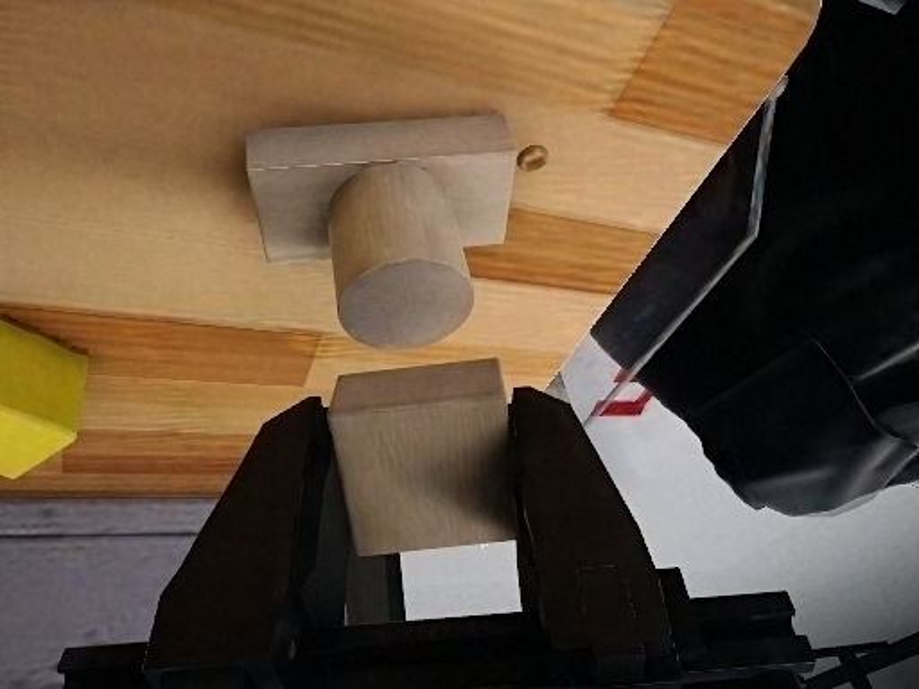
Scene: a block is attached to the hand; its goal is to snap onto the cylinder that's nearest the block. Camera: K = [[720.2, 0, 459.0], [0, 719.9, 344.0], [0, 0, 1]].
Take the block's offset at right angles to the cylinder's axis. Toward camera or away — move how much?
2.4 mm toward the camera.

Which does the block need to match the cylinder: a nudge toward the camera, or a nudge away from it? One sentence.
It needs a nudge toward the camera.

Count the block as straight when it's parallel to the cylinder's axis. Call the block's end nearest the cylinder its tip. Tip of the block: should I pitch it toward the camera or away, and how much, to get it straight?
Toward, 29.3°

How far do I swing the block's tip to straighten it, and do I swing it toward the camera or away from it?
29.3°, toward the camera

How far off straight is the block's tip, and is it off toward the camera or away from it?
29.3°, away from the camera

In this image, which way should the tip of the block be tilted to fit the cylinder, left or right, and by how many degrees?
Left, 6.4 degrees

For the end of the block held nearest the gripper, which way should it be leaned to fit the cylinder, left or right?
right
